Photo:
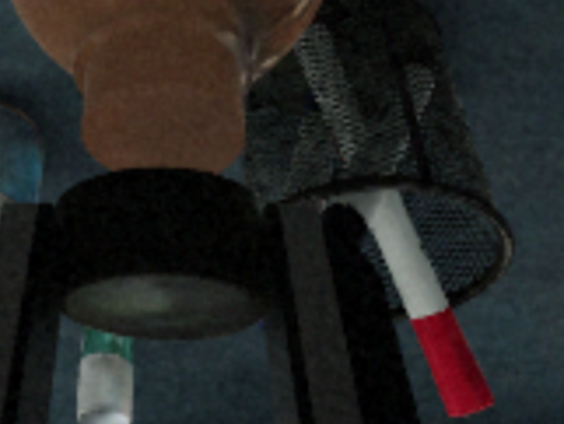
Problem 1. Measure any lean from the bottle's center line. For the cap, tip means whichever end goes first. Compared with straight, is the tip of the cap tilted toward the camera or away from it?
The tip is tilted 9° toward the camera.
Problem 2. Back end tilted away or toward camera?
away
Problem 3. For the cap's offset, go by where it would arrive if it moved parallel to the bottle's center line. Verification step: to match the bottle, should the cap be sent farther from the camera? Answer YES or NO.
YES
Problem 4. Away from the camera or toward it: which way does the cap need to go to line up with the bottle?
away
